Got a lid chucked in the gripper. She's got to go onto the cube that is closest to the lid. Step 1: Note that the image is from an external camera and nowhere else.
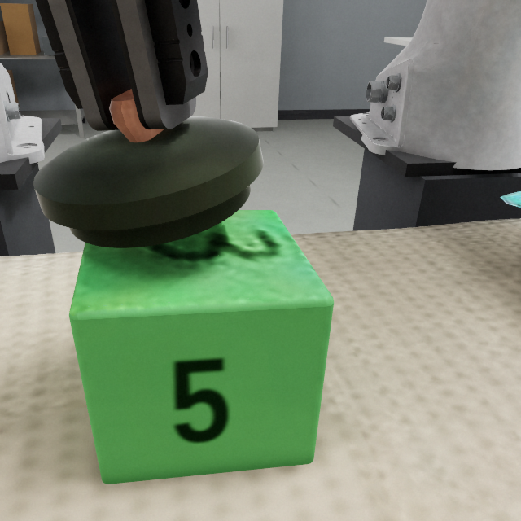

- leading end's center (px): (161, 199)
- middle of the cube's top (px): (194, 246)
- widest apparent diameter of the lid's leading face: 186 px
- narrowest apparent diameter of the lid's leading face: 74 px
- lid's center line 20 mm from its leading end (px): (144, 137)
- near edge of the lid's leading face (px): (161, 243)
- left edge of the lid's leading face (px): (70, 217)
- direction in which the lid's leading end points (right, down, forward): [0.13, 0.83, 0.54]
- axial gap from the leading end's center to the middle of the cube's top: 12.2 mm
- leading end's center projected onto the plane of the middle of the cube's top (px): (163, 235)
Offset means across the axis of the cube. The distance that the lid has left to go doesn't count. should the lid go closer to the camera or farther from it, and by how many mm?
closer to the camera, 9.3 mm
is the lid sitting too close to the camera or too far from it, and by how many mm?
too far from the camera, 9.3 mm
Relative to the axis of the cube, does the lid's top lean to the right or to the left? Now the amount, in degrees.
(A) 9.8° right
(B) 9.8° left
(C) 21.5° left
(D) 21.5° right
B
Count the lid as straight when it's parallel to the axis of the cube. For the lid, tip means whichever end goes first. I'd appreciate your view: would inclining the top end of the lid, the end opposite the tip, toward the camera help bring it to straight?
No
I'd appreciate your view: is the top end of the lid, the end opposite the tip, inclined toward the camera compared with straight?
Yes
